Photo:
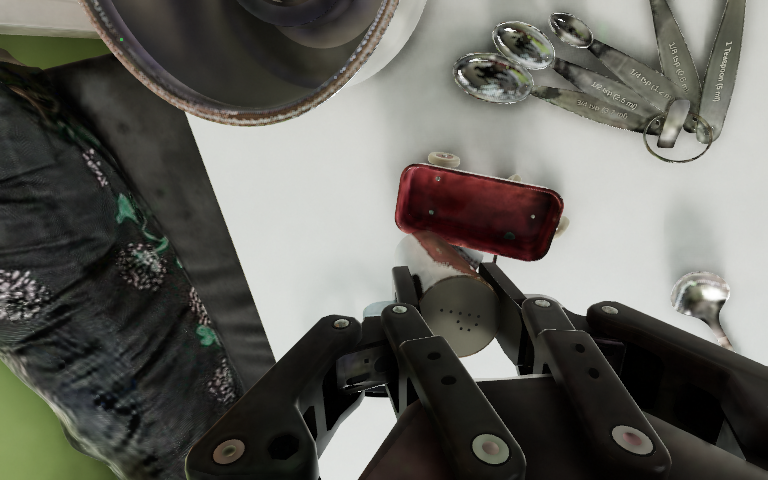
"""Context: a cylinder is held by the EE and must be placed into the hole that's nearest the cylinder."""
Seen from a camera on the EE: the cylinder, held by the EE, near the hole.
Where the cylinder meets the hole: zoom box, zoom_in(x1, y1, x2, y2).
zoom_in(260, 60, 660, 460)
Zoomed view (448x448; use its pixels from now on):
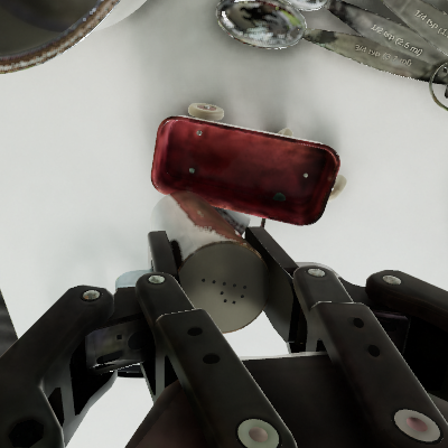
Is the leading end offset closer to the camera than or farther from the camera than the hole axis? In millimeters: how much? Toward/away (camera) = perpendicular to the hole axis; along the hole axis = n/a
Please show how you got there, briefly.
Leading end at [181, 222], hole at [238, 172]
Gap along the axis ≈ 37.5 mm
Pushed straight in, it lands at [193, 193]
Its miss has a component of 32.5 px farther from the camera
Scale that way ≈ 1.63 px/mm
Offset = 32.5 / 1.63 = 19.9 mm
Final answer: farther, 19.9 mm
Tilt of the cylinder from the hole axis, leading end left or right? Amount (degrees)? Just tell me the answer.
left, 16°
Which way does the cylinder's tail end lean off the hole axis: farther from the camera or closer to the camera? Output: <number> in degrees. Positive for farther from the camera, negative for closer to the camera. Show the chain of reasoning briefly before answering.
Leading end at [181, 222]
50 mm back along its center line: [202, 256]
If it were straight, that would be at [159, 277]
The difference has a component of 27.8 px closer to the camera
At about 2.07 px/mm, that's 27.8 / 2.07 = 13.4 mm
Its tail end leans asin(13.4 / 50) = 16° that way, so its leading end points farther from the camera
Final answer: -16
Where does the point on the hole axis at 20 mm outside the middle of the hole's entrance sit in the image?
[236, 186]
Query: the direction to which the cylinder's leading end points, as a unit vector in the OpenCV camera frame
[-0.07, -0.22, 0.97]
